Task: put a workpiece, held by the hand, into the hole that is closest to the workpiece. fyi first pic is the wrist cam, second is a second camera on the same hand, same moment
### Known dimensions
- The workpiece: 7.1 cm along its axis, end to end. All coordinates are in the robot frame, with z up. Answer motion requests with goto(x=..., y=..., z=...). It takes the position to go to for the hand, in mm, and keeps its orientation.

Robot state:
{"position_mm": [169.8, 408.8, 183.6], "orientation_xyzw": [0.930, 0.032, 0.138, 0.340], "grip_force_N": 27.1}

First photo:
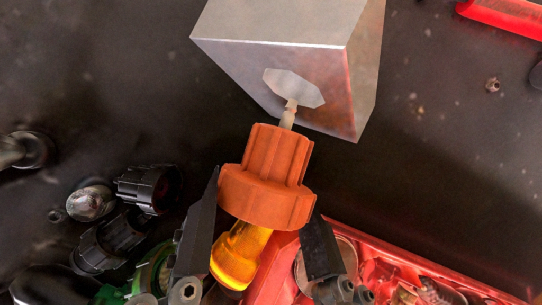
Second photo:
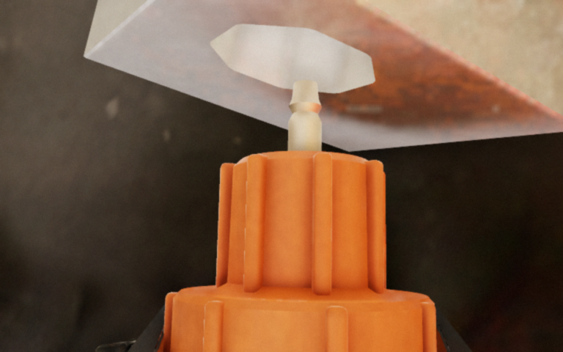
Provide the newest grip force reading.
27.1 N
